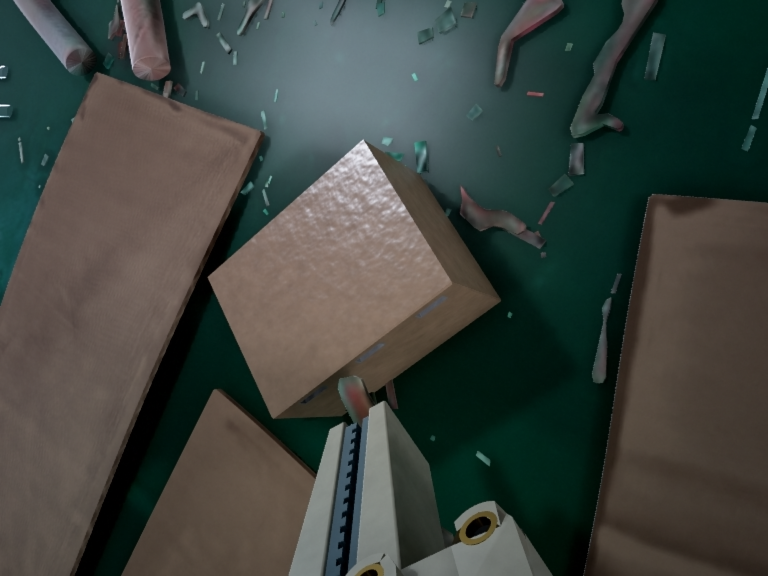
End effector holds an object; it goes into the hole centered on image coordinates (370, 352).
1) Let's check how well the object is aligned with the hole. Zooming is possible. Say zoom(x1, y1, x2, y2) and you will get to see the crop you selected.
zoom(280, 290, 440, 450)
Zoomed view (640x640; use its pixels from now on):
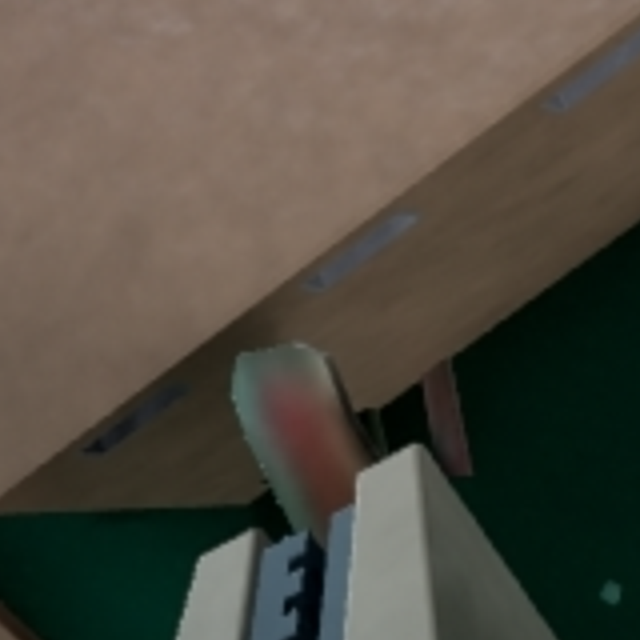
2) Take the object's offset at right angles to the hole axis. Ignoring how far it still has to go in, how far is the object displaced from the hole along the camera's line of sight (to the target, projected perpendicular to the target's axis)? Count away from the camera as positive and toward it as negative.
-3.2 mm
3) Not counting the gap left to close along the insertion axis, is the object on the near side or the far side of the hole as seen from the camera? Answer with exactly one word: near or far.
near
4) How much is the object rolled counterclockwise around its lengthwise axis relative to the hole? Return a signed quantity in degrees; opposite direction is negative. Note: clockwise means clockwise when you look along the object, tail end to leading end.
-10
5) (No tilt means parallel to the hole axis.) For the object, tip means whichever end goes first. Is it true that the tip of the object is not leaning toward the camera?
No
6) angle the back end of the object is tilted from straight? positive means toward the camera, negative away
-8°
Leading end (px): (258, 345)
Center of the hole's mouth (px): (361, 251)
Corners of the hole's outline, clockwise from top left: (303, 285), (395, 215), (419, 218), (327, 287)
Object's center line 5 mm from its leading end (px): (296, 415)
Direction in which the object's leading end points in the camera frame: [-0.49, -0.84, 0.25]
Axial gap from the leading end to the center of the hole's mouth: 3.3 mm
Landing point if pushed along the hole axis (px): (235, 300)
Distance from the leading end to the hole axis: 9.0 mm
